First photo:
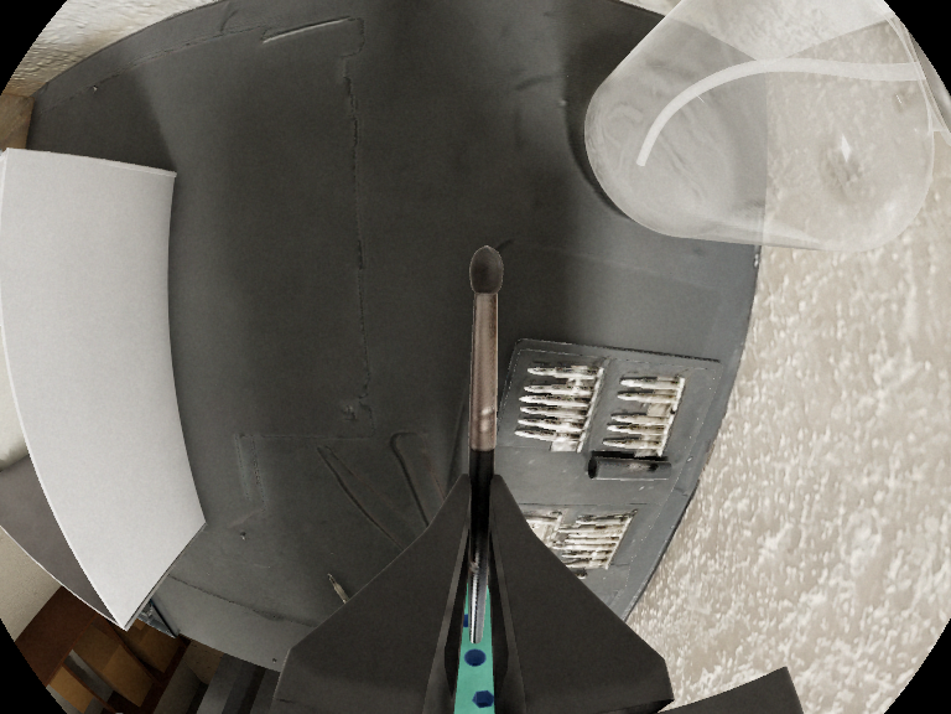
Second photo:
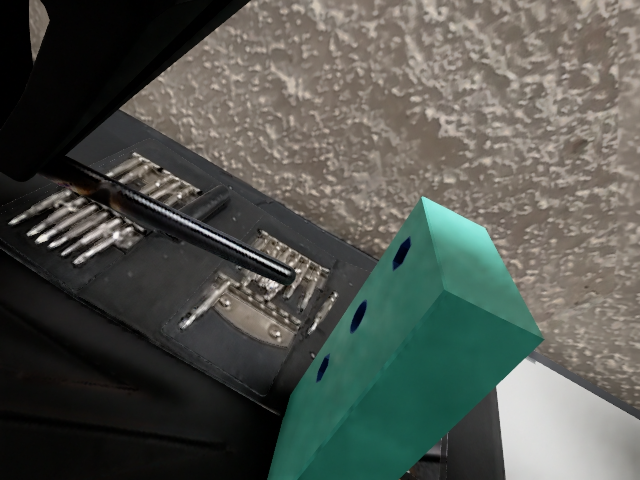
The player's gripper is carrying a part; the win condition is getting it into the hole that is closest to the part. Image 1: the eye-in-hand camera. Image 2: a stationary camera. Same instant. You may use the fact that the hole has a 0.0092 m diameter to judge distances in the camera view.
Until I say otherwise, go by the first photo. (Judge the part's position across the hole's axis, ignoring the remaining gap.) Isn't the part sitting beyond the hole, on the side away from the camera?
No
